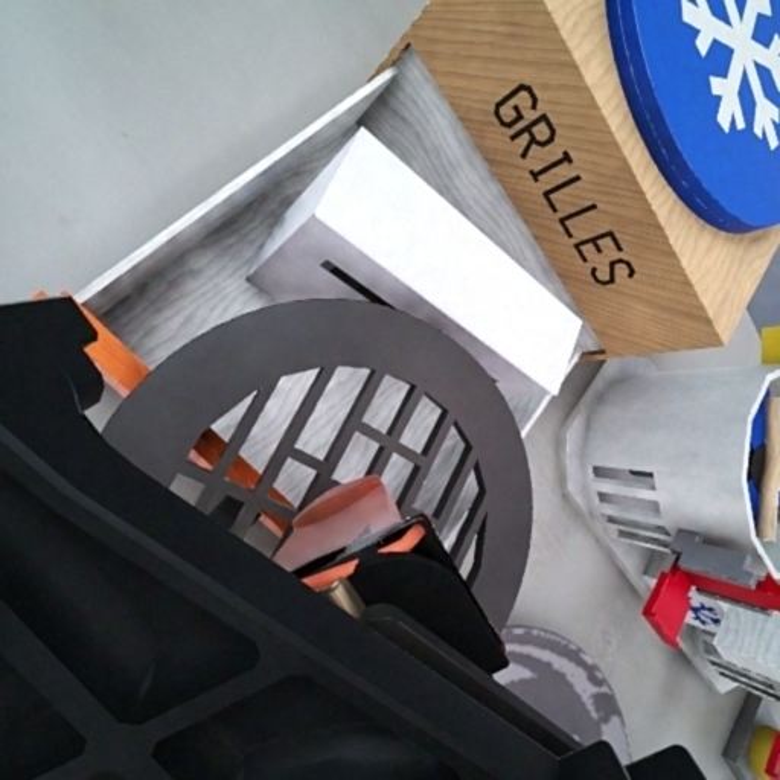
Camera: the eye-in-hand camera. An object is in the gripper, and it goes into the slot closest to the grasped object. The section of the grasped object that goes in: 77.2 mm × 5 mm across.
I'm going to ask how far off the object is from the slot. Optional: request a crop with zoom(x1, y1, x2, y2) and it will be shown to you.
zoom(320, 170, 700, 550)
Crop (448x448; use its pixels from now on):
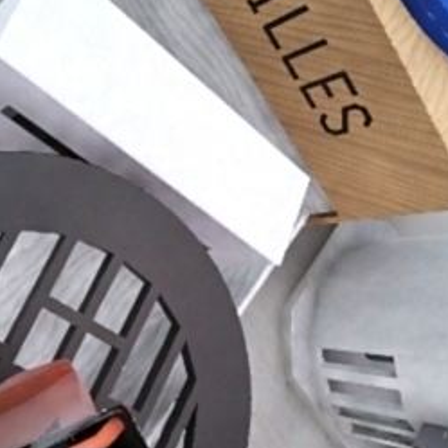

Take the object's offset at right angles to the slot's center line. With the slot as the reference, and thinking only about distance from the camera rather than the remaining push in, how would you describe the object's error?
Closer to the camera than the target

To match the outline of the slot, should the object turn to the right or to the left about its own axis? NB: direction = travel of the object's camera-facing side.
right

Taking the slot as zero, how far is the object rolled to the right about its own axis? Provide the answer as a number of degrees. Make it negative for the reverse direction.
-3.1

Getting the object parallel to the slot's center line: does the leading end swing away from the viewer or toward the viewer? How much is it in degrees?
5.7° away

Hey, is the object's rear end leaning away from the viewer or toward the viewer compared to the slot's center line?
away

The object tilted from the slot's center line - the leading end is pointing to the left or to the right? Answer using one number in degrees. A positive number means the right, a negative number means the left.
+3.5
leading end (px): (146, 194)
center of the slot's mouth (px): (114, 186)
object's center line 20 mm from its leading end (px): (116, 255)
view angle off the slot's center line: 66.6°
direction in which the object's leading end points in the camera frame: [0.46, -0.87, 0.17]
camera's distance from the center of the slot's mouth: 18.8 cm
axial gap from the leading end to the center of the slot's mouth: 6.8 mm
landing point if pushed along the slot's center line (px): (155, 175)
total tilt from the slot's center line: 6.7°
